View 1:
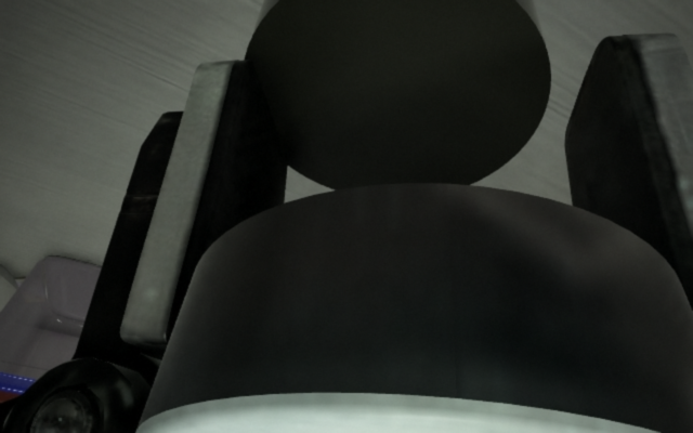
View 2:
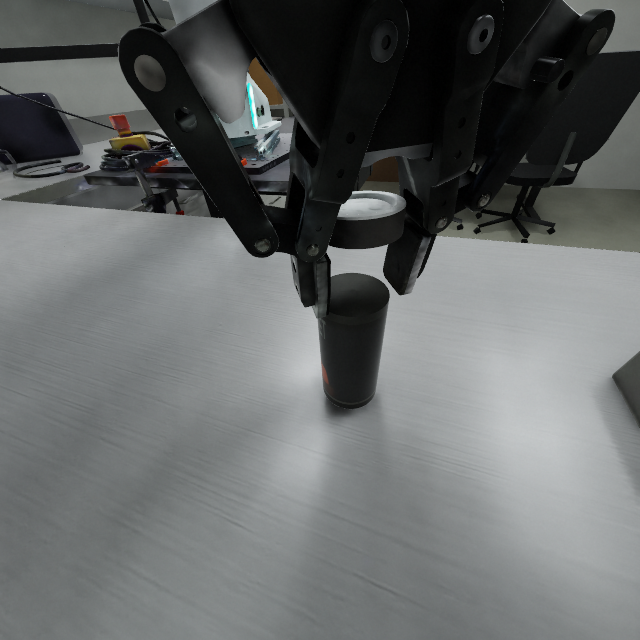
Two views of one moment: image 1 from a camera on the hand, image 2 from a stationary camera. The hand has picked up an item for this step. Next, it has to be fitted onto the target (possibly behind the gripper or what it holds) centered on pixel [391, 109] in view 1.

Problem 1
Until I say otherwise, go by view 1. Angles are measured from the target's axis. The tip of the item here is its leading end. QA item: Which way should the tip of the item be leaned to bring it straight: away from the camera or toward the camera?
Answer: The tip should be leaned 4° toward the camera.
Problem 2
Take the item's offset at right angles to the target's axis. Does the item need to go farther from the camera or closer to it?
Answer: Farther from the camera, by 3.1 mm.
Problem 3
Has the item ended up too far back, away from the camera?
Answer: No
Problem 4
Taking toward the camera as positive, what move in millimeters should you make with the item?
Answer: -3.1 mm
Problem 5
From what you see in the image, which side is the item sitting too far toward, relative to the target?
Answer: The right
